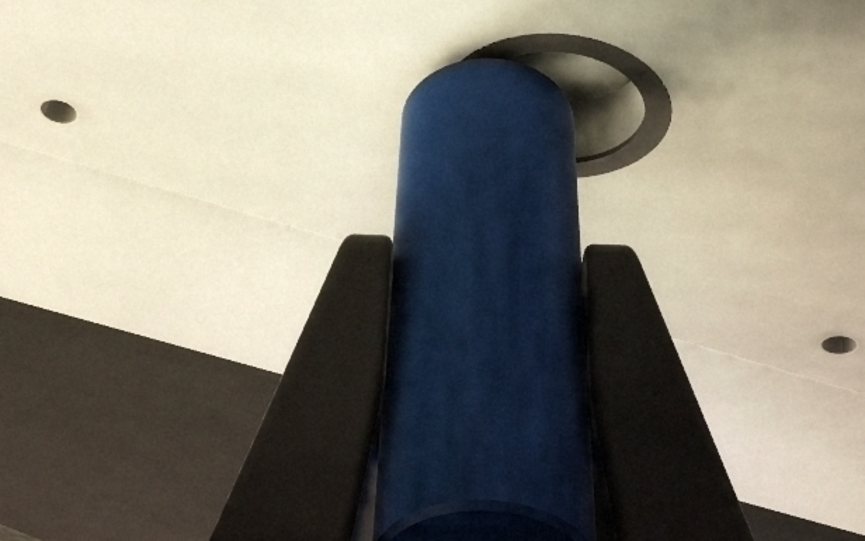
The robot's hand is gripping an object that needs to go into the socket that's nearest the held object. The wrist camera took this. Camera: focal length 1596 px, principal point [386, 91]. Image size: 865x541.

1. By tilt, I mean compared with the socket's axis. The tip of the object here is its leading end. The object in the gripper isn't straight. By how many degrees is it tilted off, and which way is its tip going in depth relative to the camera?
10.0°, tip away from the camera
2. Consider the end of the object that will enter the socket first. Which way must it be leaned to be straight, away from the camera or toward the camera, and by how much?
Toward the camera, 10.0°
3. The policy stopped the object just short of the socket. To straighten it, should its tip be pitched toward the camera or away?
Its tip should be pitched toward the camera.
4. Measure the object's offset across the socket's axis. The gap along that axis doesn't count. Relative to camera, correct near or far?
Far
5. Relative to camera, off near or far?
Near
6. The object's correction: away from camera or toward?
Away from the camera.
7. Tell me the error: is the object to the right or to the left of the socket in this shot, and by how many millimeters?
To the left, 6.4 millimeters
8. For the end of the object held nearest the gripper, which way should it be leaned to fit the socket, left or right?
left
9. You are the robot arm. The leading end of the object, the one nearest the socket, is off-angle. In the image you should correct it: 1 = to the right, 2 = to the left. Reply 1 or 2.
1
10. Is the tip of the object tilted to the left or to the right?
The tip is tilted to the left.
